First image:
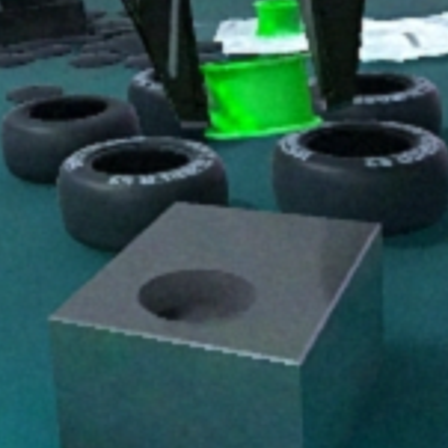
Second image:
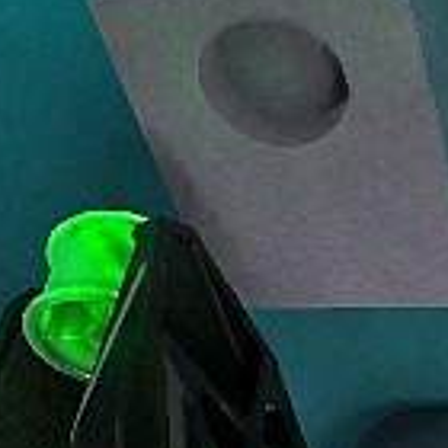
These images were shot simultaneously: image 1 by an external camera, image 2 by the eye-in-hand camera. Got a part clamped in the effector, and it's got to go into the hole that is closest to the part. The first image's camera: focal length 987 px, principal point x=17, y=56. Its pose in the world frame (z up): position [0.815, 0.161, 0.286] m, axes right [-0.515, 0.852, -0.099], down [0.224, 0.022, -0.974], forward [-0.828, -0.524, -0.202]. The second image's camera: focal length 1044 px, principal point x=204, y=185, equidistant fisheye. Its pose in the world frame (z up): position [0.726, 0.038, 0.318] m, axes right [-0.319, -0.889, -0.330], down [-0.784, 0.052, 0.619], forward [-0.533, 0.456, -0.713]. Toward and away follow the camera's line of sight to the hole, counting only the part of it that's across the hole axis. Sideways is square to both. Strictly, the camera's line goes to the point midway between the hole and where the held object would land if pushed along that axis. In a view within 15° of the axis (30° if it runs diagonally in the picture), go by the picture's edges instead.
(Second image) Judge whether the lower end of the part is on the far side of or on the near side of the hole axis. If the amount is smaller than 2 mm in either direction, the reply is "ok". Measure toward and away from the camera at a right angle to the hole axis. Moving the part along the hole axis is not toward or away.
Far side
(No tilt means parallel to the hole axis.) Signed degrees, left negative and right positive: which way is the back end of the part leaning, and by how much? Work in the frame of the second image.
+12°
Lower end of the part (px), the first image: x=262, y=129
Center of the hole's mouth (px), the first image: x=196, y=294
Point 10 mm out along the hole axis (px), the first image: x=193, y=243
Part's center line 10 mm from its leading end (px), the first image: x=254, y=72
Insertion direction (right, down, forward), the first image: [0.10, 0.97, 0.20]
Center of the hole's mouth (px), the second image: x=271, y=83
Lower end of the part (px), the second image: x=125, y=264
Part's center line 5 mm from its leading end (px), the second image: x=117, y=295
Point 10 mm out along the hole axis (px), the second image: x=250, y=124
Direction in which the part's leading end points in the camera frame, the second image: [0.15, -0.71, 0.68]
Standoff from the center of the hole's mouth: 31 mm
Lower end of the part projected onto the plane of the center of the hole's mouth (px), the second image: x=206, y=122
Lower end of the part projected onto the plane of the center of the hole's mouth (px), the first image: x=270, y=291
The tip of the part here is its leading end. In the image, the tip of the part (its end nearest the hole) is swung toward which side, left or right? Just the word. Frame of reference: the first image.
right
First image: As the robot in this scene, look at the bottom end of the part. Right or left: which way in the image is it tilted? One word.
right
